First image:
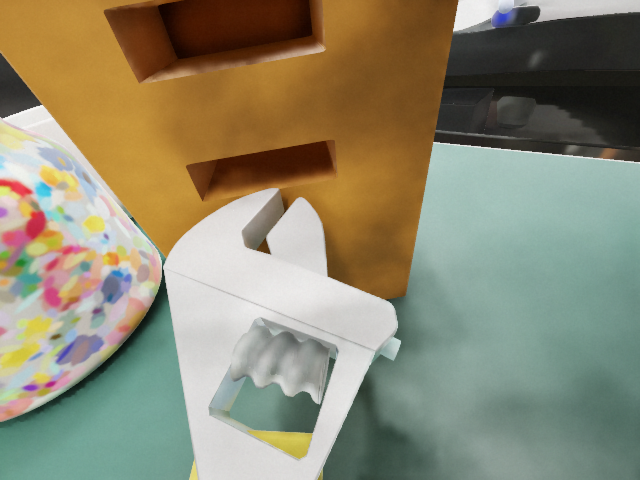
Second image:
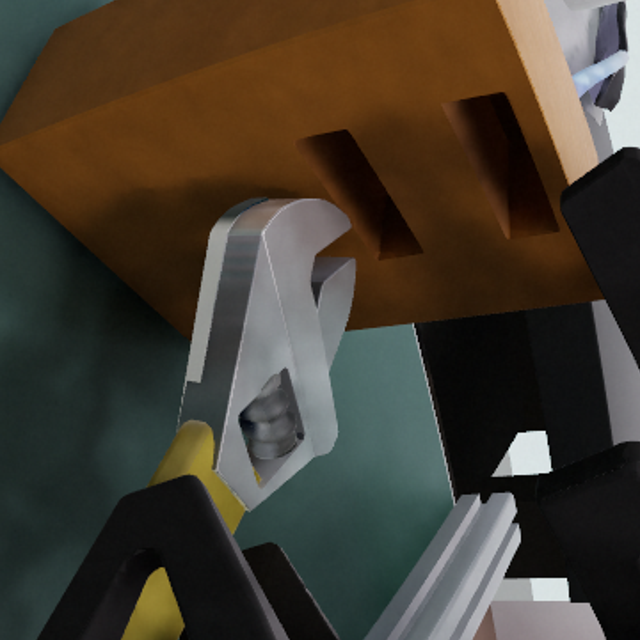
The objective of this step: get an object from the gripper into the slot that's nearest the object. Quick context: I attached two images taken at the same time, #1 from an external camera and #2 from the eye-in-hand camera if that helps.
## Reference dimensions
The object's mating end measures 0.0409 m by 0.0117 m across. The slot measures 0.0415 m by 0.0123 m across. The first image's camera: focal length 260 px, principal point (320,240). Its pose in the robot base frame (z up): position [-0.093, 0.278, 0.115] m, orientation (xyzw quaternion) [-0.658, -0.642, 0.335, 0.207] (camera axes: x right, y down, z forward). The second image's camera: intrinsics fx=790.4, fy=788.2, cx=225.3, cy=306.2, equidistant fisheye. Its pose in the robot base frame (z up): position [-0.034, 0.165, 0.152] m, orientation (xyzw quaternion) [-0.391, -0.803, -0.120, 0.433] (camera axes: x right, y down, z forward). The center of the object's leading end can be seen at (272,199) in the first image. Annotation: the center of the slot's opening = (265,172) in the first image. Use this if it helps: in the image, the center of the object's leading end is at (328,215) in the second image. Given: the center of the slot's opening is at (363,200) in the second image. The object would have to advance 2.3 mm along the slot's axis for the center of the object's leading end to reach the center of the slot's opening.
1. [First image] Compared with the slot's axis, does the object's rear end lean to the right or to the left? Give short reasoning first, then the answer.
Leading end at (272,199)
50 mm back along its center line: (234,390)
If it were straight, that would be at (268,375)
The difference has a component of 34.3 px to the left
At about 5.95 px/mm, that's 34.3 / 5.95 = 5.8 mm
Its rear end leans asin(5.8 / 50) = 7° that way, so its leading end points to the right
So: left
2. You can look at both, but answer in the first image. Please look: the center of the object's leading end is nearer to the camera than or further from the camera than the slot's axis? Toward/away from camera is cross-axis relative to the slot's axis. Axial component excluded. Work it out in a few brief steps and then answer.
The first image: leading end at (272,199), slot at (265,172)
The second image: leading end at (328,215), slot at (363,200)
Let g be the gap along the axis, d the offset away from the first image's camera, and s the offset to the right in the first image
s ≈ 2.5 mm
In the first image it looks 7.6 mm out along the axis: 0.48 g + 0.88 d - 0.03 s = 7.6
In the second image it looks 4.5 mm out along the axis: 0.77 g + 0.15 d + 0.62 s = 4.5
Solving: g = 2.4 mm, d = 7.4 mm
So: further
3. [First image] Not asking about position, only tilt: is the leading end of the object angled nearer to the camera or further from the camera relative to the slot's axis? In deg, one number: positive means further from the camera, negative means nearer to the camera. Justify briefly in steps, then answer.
If it were straight, the object would be seen about 34° from end-on
It's seen about 46° from end-on
Its rear end leans 46 - 34 = 12° further from the camera, so its leading end points nearer to the camera
So: -12
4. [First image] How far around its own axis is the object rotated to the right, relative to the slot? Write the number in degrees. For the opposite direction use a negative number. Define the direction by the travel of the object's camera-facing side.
4
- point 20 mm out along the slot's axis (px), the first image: (262,215)
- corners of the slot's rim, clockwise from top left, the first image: (183,165), (334,138), (338,178), (203,202)
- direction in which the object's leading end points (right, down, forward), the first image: [0.03, -0.80, 0.60]
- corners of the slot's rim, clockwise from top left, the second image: (291,141), (346,127), (425,253), (376,261)
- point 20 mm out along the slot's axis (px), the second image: (350,277)
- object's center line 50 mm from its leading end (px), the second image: (227,402)
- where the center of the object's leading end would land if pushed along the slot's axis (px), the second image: (330,207)
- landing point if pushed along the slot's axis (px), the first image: (272,195)
